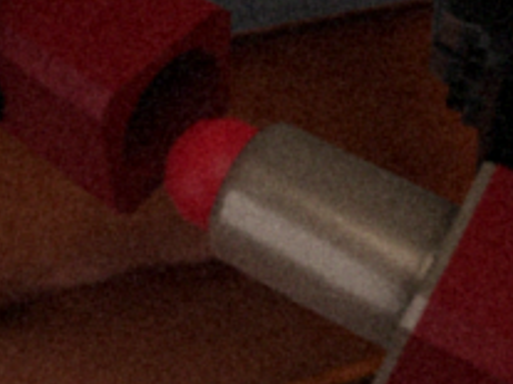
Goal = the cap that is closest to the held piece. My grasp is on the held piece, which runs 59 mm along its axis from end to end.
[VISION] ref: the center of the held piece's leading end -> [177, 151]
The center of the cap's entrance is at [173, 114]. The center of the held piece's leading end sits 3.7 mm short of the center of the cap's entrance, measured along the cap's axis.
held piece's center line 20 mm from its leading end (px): [342, 236]
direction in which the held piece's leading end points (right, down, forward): [-0.84, -0.41, 0.35]
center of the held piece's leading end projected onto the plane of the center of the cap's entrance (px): [151, 134]
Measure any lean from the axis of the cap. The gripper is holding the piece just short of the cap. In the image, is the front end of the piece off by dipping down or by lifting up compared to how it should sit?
down
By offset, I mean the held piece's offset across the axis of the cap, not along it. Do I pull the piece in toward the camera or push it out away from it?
Push it out away from the camera, 2 mm.
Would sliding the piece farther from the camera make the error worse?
No
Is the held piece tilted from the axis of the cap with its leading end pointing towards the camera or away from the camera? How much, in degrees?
1.8 degrees towards
